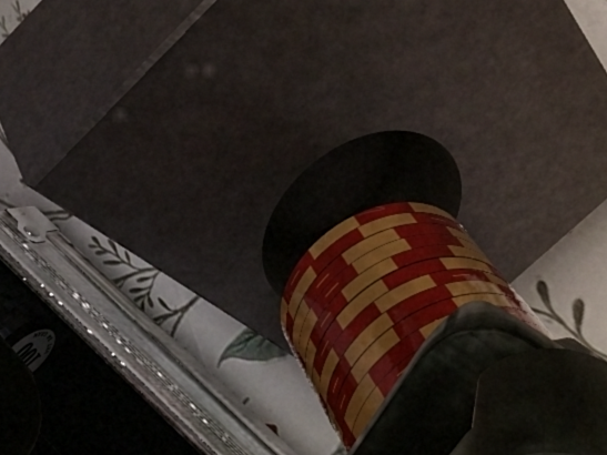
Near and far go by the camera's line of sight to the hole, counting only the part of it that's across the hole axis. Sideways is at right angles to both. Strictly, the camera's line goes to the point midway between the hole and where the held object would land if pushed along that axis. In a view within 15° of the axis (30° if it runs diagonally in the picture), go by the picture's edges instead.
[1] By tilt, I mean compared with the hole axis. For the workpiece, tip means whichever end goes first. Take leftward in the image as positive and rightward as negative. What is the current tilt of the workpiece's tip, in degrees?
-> -2°
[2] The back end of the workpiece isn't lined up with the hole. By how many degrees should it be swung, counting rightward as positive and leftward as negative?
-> +2°
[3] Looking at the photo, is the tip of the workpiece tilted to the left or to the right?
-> To the right.
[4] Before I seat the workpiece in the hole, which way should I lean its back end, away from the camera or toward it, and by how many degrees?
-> Away from the camera, by 4 degrees.
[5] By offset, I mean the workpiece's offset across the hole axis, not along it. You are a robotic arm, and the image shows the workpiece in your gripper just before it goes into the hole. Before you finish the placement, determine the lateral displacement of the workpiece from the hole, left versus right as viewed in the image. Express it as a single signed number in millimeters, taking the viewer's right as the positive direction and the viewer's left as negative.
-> -5.3 mm
